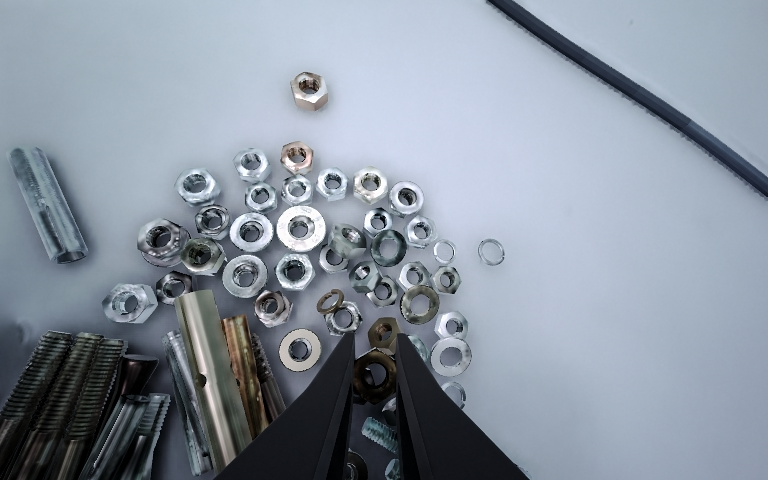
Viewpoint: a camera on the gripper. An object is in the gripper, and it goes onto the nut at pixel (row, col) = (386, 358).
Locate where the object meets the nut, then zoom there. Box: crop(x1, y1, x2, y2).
crop(290, 310, 420, 440)
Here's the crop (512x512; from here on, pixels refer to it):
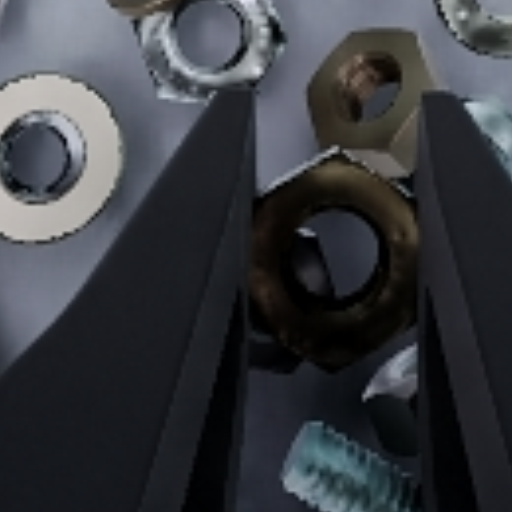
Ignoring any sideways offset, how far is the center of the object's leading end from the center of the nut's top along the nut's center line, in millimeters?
Hard to tell from nearly end-on: roughly 4 to 19 mm. A look from the side would settle it.
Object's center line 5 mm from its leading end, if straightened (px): [341, 256]
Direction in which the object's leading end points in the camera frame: [-0.04, 0.26, 0.96]
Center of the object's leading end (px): [333, 248]
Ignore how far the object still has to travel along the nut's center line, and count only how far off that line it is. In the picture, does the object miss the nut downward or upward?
It misses upward in the picture.
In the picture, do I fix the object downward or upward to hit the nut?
Fix it downward in the picture.
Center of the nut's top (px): [269, 299]
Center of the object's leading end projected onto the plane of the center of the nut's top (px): [311, 227]
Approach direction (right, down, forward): [-0.17, 0.27, 0.95]
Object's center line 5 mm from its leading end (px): [334, 257]
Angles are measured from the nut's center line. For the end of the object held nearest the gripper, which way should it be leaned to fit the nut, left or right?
right
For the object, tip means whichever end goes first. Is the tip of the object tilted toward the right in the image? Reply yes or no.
yes
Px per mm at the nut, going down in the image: 11.2
